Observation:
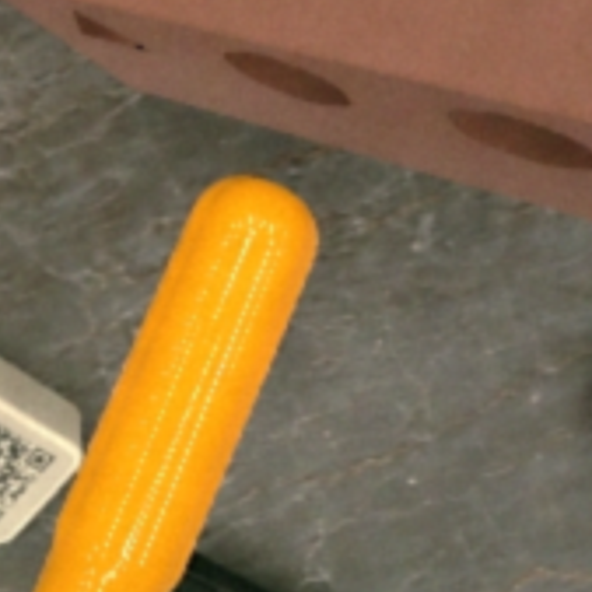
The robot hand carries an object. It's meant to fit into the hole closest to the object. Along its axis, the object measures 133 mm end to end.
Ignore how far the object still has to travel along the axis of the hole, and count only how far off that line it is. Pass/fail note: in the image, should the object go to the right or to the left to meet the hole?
To the left

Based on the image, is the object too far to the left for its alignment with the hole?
No

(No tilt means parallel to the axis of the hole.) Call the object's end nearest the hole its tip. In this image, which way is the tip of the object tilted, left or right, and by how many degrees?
Right, 2 degrees
